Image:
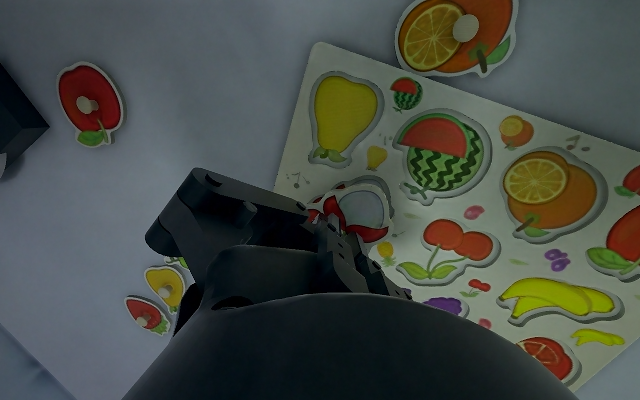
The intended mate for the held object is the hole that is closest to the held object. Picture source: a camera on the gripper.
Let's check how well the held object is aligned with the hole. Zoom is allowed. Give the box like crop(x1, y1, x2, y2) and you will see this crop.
crop(270, 140, 460, 330)
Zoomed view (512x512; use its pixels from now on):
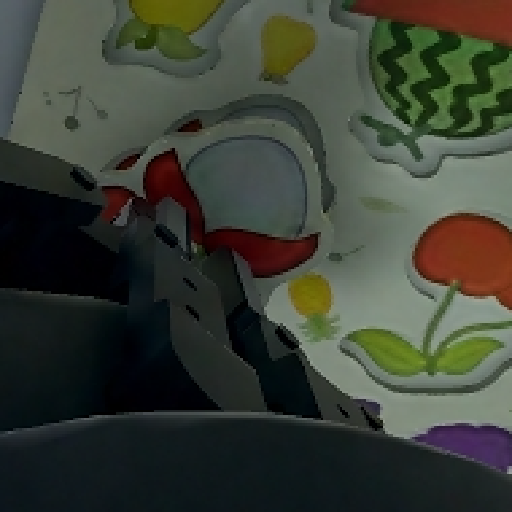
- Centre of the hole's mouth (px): (212, 208)
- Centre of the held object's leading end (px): (195, 238)
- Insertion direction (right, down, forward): [0.19, -0.34, 0.92]
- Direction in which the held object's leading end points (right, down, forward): [0.24, -0.40, 0.88]
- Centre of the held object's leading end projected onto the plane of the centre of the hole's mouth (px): (204, 197)

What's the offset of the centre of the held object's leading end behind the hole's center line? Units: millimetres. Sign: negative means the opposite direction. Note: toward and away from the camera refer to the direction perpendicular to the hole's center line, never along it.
-2.7

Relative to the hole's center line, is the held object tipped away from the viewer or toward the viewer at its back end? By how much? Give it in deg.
4.3 deg away

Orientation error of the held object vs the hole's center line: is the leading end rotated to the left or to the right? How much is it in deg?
2.4 deg right
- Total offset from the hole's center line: 4.0 mm
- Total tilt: 4.9 deg
